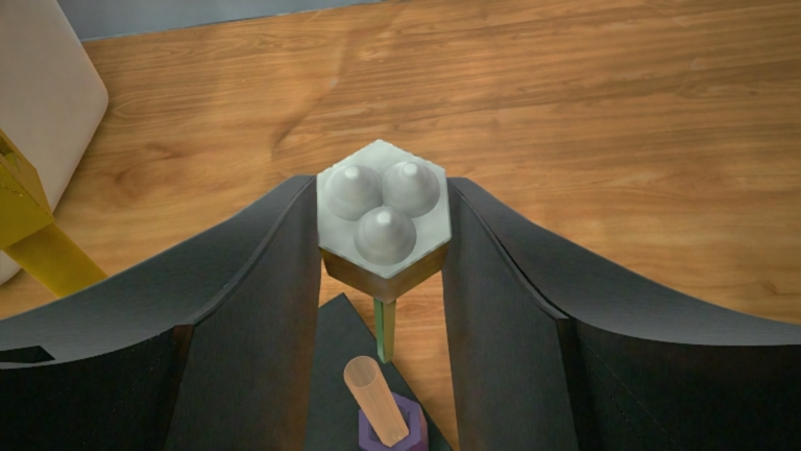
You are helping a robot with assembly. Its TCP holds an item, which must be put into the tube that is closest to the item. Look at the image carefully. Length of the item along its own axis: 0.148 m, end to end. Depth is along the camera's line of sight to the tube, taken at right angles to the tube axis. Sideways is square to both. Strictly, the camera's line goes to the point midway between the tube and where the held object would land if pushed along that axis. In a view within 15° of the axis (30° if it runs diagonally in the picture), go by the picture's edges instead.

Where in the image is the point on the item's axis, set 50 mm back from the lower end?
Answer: (385, 329)
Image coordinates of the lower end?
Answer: (385, 357)
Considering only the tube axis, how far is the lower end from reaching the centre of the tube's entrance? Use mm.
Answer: 1.1 mm
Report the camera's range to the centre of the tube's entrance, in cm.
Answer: 23.1 cm
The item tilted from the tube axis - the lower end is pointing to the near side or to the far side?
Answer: far side
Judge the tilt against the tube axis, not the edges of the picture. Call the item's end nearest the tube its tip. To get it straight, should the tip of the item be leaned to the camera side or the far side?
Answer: Lean it 19° to the camera side.
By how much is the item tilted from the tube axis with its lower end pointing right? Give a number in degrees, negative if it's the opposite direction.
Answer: -3
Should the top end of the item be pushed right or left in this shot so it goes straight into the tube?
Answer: Left.
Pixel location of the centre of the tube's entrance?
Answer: (361, 372)
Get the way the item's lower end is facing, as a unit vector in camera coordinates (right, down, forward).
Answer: [-0.02, 0.35, 0.94]
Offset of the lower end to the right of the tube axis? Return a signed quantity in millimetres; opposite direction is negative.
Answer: +9.8
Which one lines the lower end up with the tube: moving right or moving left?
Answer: left
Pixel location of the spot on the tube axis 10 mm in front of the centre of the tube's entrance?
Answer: (354, 360)
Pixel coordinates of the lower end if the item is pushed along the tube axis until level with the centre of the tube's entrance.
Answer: (386, 359)
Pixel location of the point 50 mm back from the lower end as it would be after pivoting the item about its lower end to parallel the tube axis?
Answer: (353, 284)
